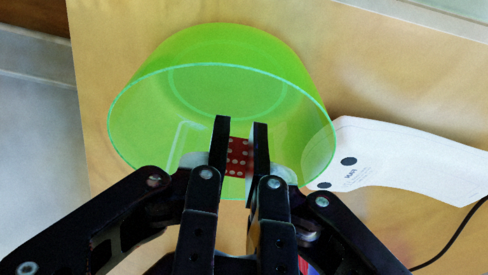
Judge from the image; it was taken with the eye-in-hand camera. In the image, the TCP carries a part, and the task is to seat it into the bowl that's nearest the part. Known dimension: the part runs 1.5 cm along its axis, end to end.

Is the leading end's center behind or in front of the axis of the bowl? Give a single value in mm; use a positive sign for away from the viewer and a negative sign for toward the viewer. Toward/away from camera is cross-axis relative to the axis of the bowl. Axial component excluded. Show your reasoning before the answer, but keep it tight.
Leading end at [234, 147], bowl at [221, 147]
Gap along the axis ≈ 3.3 mm
Pushed straight in, it lands at [235, 141]
Its miss has a component of 7.4 px toward the viewer
Scale that way ≈ 1.08 px/mm
Offset = 7.4 / 1.08 = 6.9 mm
Answer: -6.9

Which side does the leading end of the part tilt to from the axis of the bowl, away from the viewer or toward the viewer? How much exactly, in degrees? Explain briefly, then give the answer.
If it were straight, the part would be seen about 56° from end-on
It's seen about 42° from end-on
Its tail end leans 56 - 42 = 14° toward the viewer, so its leading end points away from the viewer
Answer: away, 14°

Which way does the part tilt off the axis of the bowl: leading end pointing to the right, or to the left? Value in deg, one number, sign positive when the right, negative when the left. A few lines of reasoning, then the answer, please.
Leading end at [234, 147]
10 mm back along its center line: [233, 160]
If it were straight, that would be at [233, 163]
The difference has a component of 0.3 px to the right
At about 2.03 px/mm, that's 0.3 / 2.03 = 0.1 mm
Its tail end leans asin(0.1 / 10) = 1° that way, so its leading end points to the left
Answer: -1

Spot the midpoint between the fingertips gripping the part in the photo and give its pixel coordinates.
[237, 134]

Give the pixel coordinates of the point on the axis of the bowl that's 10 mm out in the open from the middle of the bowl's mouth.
[220, 164]

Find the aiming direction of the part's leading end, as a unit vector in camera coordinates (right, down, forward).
[0.02, -0.65, 0.76]

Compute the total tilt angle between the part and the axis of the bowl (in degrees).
14°
